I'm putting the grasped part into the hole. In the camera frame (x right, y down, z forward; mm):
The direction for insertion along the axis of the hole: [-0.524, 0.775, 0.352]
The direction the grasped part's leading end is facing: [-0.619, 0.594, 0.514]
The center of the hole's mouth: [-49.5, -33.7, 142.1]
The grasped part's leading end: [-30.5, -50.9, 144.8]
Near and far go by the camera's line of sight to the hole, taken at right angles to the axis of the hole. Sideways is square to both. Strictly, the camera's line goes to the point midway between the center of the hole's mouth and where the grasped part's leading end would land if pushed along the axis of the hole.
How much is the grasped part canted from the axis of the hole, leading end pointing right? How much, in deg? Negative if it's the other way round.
-6
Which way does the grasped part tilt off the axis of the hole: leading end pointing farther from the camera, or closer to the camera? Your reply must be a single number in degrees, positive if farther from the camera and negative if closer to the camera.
14
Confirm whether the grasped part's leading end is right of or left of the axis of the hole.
right
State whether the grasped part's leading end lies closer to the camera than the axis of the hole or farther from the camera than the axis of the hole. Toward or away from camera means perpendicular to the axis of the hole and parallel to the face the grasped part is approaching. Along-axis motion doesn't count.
farther
